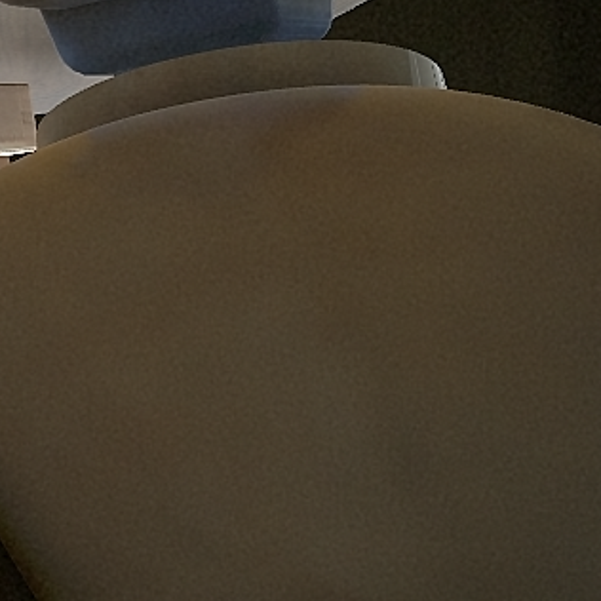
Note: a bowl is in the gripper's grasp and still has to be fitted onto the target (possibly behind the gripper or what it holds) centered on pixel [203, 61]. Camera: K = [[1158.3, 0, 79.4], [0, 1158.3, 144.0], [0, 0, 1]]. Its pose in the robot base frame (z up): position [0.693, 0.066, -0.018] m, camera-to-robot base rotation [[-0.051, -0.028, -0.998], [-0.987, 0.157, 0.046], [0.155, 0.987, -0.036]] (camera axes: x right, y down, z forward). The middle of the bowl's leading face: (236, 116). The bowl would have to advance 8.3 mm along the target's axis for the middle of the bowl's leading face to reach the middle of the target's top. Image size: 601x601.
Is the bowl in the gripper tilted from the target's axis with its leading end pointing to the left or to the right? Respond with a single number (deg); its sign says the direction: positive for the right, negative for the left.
1
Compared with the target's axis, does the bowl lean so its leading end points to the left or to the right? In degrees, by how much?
1° right
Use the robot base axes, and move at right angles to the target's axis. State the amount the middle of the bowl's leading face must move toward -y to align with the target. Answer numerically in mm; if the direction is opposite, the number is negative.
-3.1
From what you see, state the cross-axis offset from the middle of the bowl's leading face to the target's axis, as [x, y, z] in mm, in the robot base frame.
[-0.8, 3.1, 0.0]
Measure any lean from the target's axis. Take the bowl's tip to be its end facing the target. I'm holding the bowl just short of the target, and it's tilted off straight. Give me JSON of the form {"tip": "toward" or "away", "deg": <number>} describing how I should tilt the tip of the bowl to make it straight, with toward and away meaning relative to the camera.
{"tip": "toward", "deg": 15}
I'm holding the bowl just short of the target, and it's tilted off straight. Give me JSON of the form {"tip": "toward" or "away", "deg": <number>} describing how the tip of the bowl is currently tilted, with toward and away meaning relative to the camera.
{"tip": "away", "deg": 15}
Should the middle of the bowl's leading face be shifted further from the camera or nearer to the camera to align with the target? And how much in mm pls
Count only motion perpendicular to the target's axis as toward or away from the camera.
Hard to tell from this view: somewhere between 2.0 mm nearer and 11.0 mm further. I'd look again from closer, or from another side.
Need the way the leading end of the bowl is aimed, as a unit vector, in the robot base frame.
[-0.25, -0.04, -0.97]
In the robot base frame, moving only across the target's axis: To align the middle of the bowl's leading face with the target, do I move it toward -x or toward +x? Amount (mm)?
Unclear from this view: somewhere between 6.0 mm -x and 4.0 mm +x. I'd look again from closer, or from another side.
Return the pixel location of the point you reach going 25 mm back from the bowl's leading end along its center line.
(262, 297)
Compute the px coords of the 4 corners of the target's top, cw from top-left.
(71, 80), (274, 37), (332, 42), (146, 80)
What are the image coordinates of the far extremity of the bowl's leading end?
(241, 167)
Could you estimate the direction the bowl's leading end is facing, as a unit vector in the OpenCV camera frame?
[-0.10, -0.95, 0.29]
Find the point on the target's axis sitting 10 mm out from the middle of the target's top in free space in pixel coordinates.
(215, 132)
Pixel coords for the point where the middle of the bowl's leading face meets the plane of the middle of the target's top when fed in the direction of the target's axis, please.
(226, 57)
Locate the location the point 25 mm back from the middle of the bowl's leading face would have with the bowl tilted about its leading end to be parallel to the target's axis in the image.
(265, 298)
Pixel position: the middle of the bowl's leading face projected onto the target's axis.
(213, 120)
